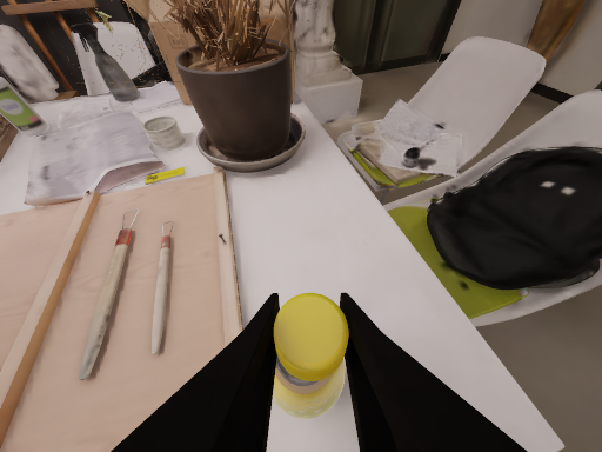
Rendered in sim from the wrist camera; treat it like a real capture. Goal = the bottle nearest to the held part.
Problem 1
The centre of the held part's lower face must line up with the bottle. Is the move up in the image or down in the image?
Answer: down
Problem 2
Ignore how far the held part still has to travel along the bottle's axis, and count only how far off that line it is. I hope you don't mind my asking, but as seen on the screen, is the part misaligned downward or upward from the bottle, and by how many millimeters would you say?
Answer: Upward, 3.4 mm
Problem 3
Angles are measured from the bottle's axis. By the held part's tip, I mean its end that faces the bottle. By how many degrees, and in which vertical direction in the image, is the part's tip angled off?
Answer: 5° down
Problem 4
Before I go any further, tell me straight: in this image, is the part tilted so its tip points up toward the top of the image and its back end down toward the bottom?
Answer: No
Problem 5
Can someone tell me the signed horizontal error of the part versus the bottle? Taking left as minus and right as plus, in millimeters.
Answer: +3.4 mm
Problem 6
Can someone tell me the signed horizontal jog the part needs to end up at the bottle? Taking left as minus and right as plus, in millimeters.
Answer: -3.4 mm
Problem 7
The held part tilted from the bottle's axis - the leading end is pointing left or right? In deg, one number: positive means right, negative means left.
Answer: 0
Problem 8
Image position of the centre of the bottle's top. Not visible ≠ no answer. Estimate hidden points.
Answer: [302, 349]
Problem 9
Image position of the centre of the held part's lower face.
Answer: [310, 339]
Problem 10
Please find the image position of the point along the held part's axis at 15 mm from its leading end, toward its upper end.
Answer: [310, 329]
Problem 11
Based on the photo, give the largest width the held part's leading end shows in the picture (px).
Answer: 76 px
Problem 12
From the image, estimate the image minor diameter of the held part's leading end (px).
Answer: 69 px
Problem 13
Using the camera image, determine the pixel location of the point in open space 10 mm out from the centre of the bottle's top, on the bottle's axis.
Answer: [302, 345]
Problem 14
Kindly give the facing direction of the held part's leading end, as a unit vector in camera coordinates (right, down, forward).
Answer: [0.02, 0.67, 0.74]
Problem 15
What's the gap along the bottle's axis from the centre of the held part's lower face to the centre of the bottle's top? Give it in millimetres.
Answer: Unclear when looking along the axis: roughly 0 to 8 mm. A look from the side would settle it.
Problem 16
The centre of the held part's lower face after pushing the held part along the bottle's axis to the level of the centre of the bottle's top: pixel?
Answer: [310, 341]
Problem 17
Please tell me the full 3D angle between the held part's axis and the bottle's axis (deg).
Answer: 5°
